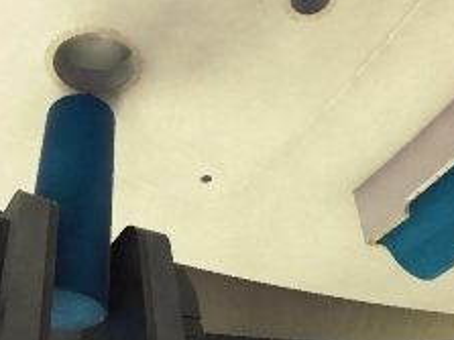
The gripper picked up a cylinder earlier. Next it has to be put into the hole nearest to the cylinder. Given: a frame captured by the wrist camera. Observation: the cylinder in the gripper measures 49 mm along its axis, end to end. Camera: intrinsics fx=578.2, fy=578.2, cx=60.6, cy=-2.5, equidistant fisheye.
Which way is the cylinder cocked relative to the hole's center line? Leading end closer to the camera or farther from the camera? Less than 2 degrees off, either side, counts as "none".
farther
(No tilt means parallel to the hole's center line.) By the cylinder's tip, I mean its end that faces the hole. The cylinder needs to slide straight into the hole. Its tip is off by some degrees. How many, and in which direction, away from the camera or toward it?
4 degrees, away from the camera.
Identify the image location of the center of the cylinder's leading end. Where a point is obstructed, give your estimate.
[81, 118]
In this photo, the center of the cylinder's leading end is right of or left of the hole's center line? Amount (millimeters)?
1.6 mm left
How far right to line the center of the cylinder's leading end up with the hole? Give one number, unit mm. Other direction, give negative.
1.6
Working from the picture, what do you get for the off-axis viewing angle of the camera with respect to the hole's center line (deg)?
42
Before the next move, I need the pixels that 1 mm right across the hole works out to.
4.5
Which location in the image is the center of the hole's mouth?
[93, 65]
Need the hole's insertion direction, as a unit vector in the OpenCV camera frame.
[0.11, -0.58, 0.81]
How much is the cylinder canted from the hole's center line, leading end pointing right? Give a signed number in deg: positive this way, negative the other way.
-1
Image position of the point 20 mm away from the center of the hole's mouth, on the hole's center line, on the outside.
[87, 133]
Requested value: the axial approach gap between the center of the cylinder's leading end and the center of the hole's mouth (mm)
5.7
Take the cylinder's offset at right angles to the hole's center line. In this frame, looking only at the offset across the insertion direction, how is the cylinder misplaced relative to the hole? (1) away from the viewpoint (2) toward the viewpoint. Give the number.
1
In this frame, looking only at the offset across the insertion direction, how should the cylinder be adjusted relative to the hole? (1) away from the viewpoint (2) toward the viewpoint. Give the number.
2
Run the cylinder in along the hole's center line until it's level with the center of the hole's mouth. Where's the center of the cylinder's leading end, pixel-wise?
[83, 100]
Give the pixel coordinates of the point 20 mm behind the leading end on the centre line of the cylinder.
[74, 185]
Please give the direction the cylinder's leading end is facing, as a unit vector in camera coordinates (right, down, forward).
[0.09, -0.51, 0.85]
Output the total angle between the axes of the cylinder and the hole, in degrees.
4
